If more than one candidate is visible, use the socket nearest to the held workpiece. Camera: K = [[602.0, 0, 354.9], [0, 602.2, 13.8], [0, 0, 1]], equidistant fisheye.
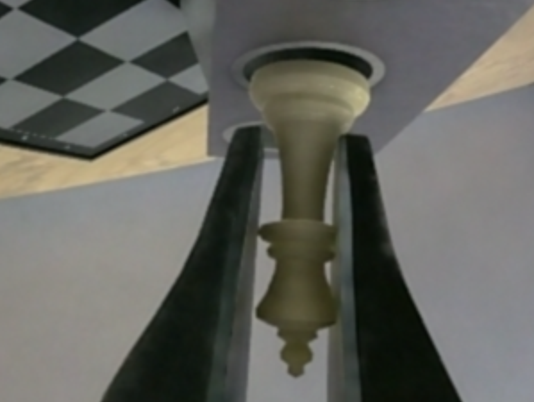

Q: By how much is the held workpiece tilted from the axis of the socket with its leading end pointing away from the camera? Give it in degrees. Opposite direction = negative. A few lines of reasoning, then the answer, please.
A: If it were straight, the held workpiece would be seen about 69° from end-on
It's seen about 67° from end-on
Its tail end leans 69 - 67 = 2° nearer to the camera, so its leading end points further from the camera
=> 2
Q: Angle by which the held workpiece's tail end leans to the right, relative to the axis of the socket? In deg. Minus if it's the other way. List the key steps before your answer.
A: Leading end at (310, 84)
50 mm back along its center line: (298, 319)
If it were straight, that would be at (315, 319)
The difference has a component of 17.2 px to the left
At about 5.15 px/mm, that's 17.2 / 5.15 = 3.3 mm
Its tail end leans asin(3.3 / 50) = 4° that way, so its leading end points to the right
=> -4
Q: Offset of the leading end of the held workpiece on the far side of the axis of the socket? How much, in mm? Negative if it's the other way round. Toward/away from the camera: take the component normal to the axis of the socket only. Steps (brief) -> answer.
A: Leading end at (310, 84), socket at (307, 73)
Gap along the axis ≈ 2.6 mm
Pushed straight in, it lands at (309, 73)
Its miss has a component of 0.7 px nearer to the camera
Scale that way ≈ 1.68 px/mm
Offset = 0.7 / 1.68 = 0.4 mm
=> -0.4
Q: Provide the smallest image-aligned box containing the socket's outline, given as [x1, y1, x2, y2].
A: [242, 47, 373, 95]
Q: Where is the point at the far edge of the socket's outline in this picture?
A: (308, 95)
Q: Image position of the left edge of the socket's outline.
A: (242, 74)
